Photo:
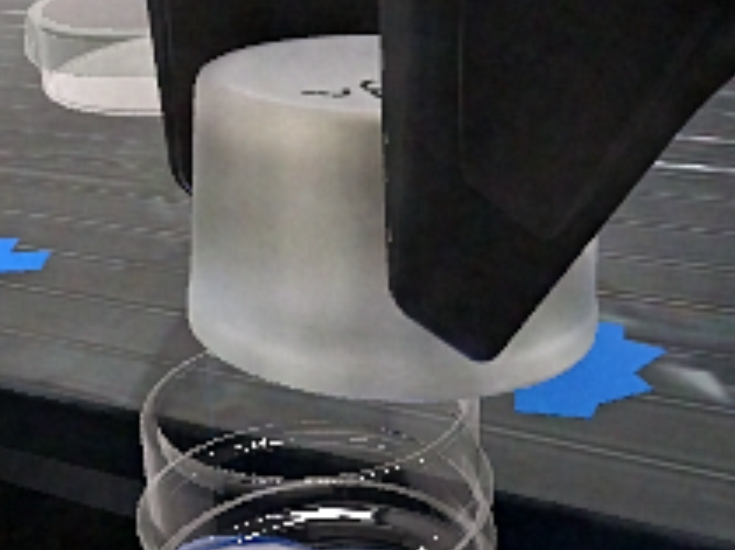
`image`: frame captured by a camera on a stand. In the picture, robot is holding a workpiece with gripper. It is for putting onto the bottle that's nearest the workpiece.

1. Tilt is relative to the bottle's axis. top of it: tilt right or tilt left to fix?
left

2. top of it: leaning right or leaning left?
right

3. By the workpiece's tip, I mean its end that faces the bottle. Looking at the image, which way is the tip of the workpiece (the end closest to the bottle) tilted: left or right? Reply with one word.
left

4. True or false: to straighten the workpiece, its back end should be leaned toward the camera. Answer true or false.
true

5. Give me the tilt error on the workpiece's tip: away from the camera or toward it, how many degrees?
Toward the camera, 2.6°

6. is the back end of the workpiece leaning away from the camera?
yes

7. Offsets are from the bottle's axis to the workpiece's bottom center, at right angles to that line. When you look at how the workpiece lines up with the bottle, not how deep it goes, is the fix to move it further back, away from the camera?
No

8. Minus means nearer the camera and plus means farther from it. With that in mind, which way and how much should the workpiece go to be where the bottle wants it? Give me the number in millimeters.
-4 mm

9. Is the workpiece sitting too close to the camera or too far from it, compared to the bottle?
Too far

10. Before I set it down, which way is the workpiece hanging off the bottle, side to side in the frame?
Right
